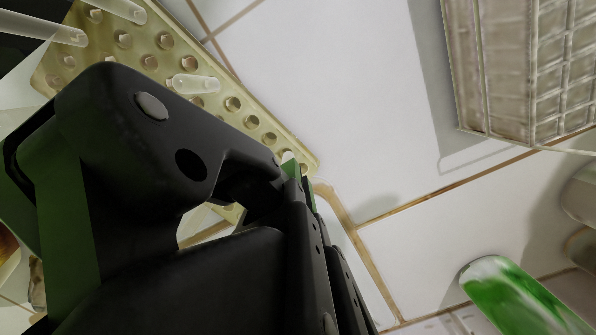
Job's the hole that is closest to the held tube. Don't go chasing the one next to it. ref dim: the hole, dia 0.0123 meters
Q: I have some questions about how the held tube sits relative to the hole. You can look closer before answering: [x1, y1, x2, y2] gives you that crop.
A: [240, 80, 340, 180]
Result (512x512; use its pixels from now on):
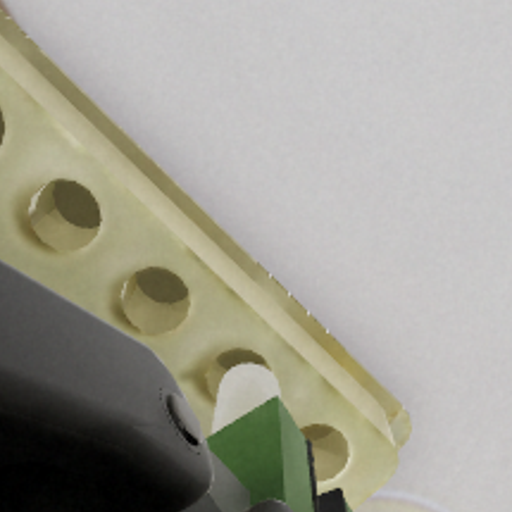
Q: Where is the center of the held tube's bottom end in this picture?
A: (249, 391)
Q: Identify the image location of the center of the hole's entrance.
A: (239, 379)
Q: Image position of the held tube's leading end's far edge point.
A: (248, 420)
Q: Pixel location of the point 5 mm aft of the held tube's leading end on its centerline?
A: (248, 400)
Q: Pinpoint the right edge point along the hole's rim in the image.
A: (273, 381)
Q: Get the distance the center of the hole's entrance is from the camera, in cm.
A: 18.0 cm
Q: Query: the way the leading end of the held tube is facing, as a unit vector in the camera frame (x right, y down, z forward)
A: [-0.02, -0.39, 0.92]
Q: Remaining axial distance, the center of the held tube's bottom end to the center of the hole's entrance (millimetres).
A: 1 mm
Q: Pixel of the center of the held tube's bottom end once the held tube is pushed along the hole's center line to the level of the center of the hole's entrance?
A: (249, 389)
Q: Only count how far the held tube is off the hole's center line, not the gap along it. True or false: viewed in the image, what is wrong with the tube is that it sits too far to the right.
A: True
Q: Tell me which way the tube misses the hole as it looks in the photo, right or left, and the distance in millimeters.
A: Right, 2 millimeters
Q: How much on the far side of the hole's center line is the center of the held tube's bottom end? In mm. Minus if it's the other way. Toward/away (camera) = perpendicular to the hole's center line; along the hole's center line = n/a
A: 2
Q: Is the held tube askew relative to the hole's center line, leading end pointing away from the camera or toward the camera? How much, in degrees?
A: 0 deg
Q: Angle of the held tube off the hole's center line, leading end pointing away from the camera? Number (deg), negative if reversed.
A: 0
